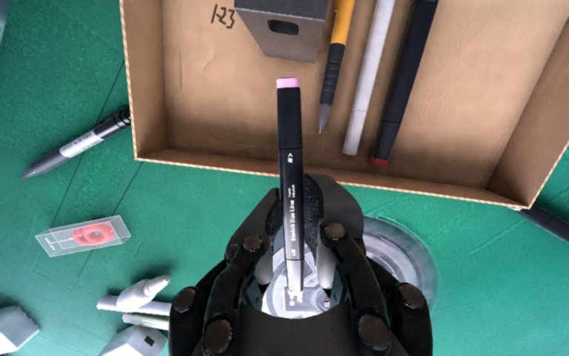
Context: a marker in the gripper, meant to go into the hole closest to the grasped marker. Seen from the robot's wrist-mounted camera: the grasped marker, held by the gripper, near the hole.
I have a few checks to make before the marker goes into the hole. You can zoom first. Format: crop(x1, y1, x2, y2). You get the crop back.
crop(210, 0, 400, 190)
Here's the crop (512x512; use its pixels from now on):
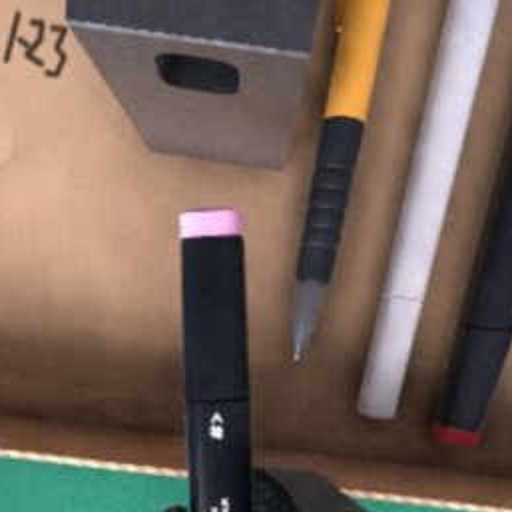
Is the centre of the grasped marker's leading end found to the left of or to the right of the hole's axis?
Right
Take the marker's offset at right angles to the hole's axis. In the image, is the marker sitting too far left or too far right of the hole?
Right
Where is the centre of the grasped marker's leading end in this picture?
[211, 211]
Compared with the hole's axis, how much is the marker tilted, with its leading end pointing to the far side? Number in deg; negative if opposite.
-1
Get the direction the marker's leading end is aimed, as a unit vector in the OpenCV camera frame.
[-0.05, -0.94, -0.34]
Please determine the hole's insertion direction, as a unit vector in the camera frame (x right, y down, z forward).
[0.15, -0.93, -0.32]
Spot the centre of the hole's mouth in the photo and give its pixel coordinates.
[198, 75]
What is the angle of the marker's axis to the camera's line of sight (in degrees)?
83
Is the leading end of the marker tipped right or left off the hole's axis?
Left
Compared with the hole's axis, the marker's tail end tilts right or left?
Right
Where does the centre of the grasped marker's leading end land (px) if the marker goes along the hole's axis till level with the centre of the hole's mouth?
[229, 80]
